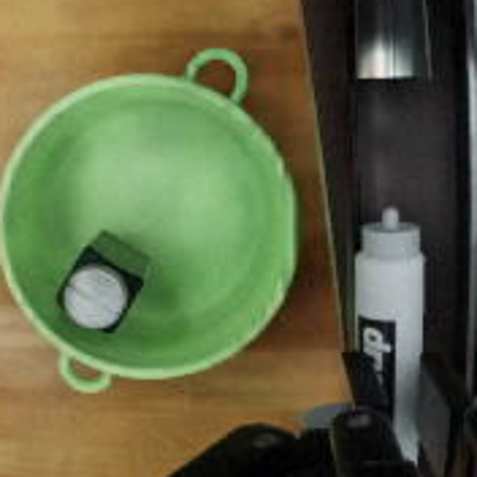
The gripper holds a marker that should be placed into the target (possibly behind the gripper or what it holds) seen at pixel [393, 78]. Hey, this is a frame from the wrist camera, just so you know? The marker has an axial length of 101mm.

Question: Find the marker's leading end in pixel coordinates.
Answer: (390, 207)
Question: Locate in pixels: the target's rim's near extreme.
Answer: (393, 77)
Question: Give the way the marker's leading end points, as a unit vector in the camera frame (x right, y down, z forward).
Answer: [-0.05, -0.98, -0.21]
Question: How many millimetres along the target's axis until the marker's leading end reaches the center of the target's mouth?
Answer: 32.0 mm
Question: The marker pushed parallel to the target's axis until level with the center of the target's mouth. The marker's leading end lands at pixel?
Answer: (387, 78)
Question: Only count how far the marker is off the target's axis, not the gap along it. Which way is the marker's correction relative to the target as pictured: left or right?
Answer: Right
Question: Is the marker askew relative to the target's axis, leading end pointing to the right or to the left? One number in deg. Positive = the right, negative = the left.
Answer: 0
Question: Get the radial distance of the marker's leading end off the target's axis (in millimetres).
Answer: 1.6
